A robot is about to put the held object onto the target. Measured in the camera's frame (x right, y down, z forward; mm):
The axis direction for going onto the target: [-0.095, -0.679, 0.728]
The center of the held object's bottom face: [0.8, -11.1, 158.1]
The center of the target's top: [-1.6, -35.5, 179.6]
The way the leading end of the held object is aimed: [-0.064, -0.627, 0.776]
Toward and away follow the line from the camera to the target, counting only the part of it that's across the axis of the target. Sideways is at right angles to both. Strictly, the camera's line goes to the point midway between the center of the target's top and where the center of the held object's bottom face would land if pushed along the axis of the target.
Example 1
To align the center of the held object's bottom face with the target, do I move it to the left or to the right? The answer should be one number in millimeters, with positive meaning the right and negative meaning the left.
1.1
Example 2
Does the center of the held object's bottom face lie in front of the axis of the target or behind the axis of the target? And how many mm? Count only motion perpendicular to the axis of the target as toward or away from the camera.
behind, 3.1 mm
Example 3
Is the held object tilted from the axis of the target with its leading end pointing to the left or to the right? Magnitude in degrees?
right, 1°
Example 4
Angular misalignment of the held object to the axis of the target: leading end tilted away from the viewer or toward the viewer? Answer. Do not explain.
away
